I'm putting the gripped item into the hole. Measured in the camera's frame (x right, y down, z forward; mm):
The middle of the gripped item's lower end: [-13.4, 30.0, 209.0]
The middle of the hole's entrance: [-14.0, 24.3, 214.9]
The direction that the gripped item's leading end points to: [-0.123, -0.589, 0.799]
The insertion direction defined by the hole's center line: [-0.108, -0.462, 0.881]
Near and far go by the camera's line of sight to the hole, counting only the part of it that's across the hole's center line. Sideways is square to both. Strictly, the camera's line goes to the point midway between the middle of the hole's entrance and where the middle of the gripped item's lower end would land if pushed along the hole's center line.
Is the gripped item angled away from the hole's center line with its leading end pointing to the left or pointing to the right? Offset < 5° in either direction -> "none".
none

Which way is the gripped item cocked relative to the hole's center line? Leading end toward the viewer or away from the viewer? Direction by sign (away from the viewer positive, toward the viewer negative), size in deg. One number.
-8.7

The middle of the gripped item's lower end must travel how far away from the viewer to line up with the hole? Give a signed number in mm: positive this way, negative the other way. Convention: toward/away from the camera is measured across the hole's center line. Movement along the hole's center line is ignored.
-2.3
